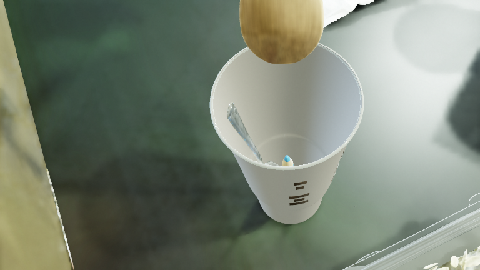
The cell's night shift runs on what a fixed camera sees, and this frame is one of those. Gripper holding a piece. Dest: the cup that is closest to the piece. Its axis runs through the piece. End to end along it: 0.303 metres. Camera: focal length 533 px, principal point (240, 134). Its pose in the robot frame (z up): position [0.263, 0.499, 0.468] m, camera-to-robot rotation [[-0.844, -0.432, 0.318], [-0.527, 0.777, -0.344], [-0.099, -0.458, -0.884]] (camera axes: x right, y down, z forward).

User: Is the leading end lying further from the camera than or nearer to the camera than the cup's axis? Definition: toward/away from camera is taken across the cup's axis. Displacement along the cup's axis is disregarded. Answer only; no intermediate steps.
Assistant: Further
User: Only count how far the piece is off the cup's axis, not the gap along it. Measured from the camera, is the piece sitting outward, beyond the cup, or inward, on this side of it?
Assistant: Outward
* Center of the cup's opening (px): (285, 98)
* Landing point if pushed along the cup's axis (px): (284, 80)
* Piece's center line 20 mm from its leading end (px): (282, 38)
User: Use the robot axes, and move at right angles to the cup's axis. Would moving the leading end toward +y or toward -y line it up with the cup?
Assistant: +y
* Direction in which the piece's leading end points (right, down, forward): [0.09, 0.57, 0.81]
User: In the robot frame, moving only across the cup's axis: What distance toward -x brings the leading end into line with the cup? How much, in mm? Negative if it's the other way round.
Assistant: +7.6
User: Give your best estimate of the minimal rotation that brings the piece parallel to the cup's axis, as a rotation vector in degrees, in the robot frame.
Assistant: [-7, -4, 0]
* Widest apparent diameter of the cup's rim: 148 px
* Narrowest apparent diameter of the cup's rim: 126 px
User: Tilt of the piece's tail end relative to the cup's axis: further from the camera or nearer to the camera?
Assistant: Further
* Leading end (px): (283, 61)
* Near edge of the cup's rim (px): (288, 166)
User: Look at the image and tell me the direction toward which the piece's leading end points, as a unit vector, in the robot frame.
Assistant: [-0.07, 0.12, -0.99]
